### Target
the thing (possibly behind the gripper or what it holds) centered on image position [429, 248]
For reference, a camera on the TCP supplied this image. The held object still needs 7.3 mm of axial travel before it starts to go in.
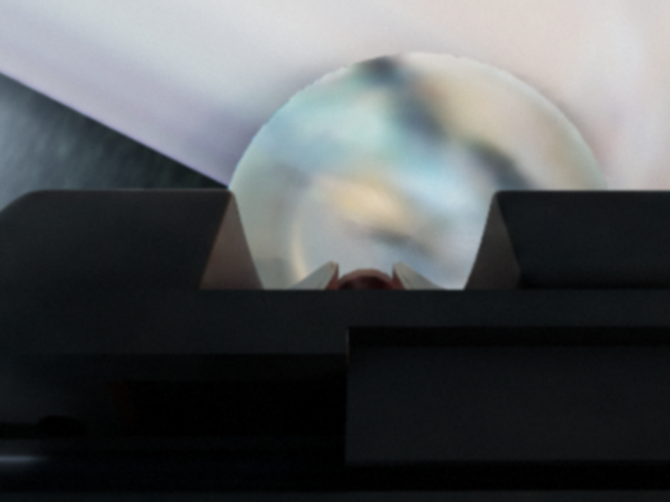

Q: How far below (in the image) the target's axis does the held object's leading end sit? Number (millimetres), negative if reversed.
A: 13

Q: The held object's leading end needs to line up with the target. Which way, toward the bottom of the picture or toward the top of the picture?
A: Up

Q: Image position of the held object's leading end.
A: (364, 306)

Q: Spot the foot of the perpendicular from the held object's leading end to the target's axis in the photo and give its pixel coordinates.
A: (435, 253)

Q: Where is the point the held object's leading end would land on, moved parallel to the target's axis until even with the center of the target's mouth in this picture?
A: (361, 299)
